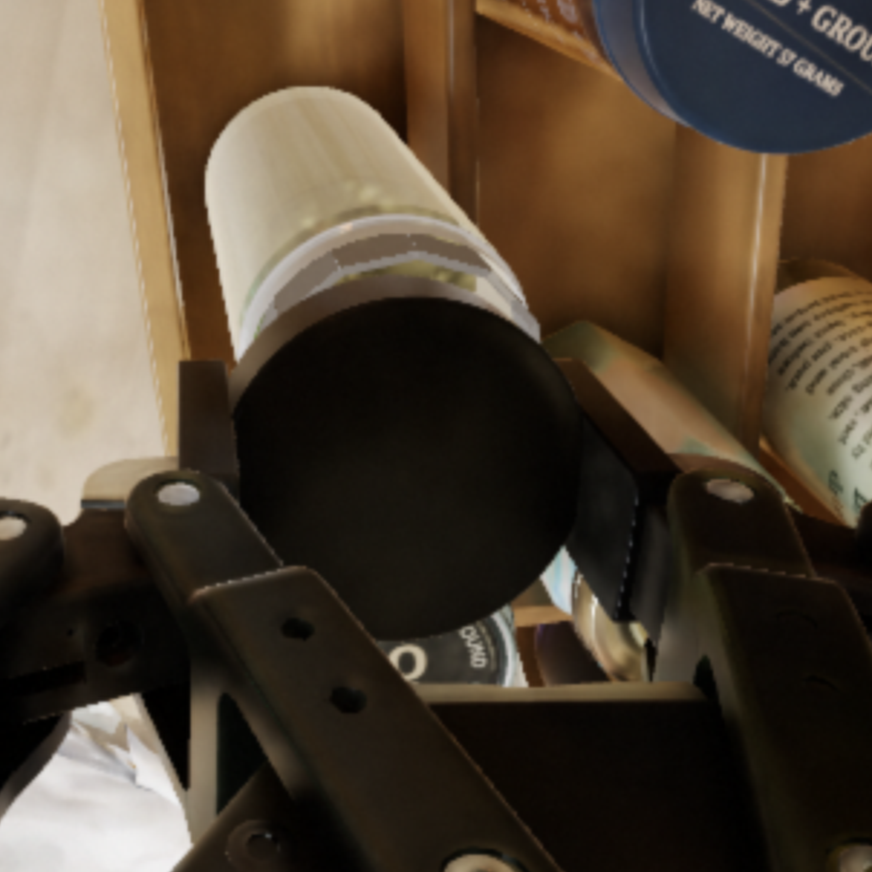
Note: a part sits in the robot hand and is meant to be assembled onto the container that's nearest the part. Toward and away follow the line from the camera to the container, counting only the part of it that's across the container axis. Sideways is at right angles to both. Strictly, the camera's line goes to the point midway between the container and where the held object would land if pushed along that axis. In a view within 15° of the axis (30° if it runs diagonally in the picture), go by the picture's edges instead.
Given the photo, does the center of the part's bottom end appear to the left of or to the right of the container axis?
Left
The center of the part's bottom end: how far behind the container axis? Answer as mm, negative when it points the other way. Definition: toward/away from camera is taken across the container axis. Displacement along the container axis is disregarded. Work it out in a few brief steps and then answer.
Leading end at x=385, y=442, container at x=400, y=387
Gap along the axis ≈ 7.5 mm
Pushed straight on, it lands at x=374, y=416
Its miss has a component of 16.6 px away from the viewer
Scale that way ≈ 5.67 px/mm
Offset = 16.6 / 5.67 = 2.9 mm
Answer: 2.9
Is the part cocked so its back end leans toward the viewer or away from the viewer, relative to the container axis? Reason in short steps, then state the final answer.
Leading end at x=385, y=442
10 mm back along its center line: x=400, y=470
If it were straight, that would be at x=400, y=480
The difference has a component of 8.9 px toward the viewer
At about 6.1 px/mm, that's 8.9 / 6.1 = 1.5 mm
Its back end leans asin(1.5 / 10) = 9° that way, so its leading end points away from the viewer
Answer: Toward
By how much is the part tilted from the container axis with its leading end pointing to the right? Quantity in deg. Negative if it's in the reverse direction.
-3
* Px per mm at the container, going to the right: 6.7
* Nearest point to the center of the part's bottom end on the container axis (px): x=412, y=412
